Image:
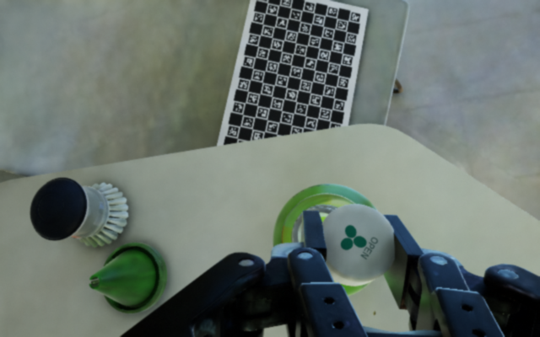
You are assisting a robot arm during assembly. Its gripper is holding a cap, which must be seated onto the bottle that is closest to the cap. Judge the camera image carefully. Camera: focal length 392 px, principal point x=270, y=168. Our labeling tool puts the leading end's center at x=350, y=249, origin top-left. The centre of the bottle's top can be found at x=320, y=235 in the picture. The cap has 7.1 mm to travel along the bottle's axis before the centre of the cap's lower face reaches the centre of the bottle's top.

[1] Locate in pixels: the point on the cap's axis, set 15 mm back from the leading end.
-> x=356, y=242
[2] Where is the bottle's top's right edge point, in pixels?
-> x=349, y=235
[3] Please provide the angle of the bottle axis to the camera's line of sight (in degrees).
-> 5 degrees
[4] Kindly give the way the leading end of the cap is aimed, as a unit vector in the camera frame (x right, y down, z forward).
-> [0.02, 0.37, 0.93]
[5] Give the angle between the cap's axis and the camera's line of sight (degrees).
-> 14 degrees
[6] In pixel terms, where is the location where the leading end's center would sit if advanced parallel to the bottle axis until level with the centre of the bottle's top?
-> x=350, y=249
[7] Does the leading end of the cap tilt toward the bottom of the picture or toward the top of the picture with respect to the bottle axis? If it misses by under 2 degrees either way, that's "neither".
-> Down
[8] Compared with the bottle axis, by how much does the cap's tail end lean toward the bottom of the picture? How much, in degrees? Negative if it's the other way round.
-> -10
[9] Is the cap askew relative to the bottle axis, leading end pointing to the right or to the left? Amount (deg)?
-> Left, 10 degrees
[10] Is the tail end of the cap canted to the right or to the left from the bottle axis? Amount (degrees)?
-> Right, 10 degrees
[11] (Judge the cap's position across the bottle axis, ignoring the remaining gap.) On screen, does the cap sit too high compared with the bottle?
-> No
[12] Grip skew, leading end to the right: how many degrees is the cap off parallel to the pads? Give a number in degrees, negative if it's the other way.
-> 0
